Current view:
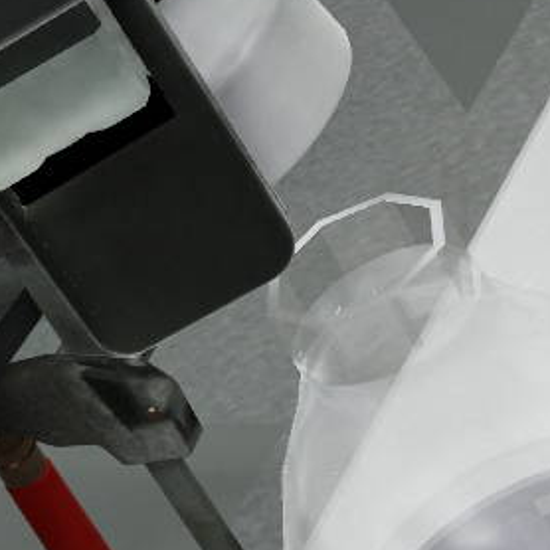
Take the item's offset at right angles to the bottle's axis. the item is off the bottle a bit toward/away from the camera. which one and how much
toward, 15.3 mm
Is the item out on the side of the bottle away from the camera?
No
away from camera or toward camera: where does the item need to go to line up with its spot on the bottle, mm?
away from camera, 15.3 mm
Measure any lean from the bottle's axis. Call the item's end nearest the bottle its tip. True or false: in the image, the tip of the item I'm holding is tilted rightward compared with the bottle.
True
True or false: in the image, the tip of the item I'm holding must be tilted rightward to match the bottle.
False
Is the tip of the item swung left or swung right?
It's swung right.
